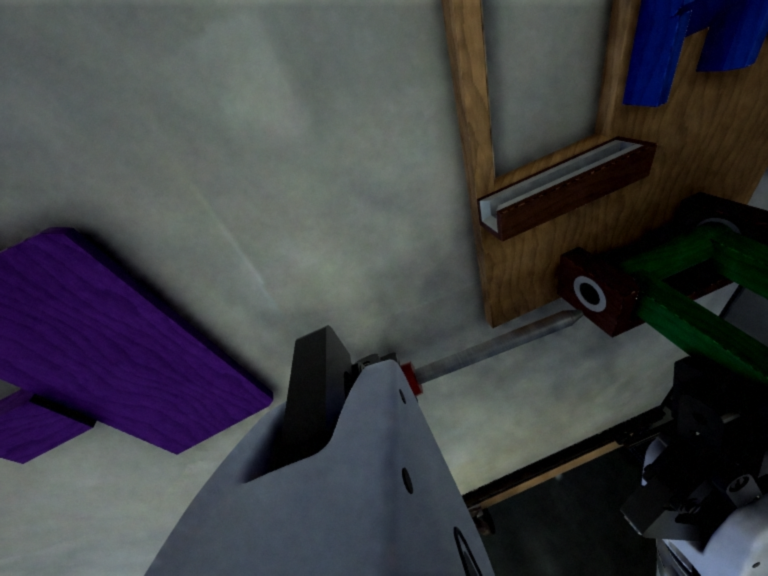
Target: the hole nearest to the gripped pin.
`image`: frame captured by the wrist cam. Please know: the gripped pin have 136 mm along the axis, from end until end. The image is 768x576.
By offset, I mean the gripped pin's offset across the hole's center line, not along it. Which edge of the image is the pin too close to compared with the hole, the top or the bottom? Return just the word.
bottom
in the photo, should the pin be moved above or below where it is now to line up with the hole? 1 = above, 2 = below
1
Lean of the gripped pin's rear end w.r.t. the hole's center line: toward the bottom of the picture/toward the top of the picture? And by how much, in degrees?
up, 2.6°
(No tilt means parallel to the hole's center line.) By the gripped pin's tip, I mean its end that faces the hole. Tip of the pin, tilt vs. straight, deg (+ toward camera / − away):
6.1°
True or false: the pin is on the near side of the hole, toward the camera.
False
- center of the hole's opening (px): (589, 293)
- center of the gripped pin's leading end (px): (581, 312)
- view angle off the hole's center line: 58.5°
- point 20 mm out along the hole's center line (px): (555, 308)
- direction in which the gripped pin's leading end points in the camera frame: [0.91, -0.40, -0.12]
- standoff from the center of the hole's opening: 7.8 mm
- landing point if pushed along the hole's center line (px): (594, 306)
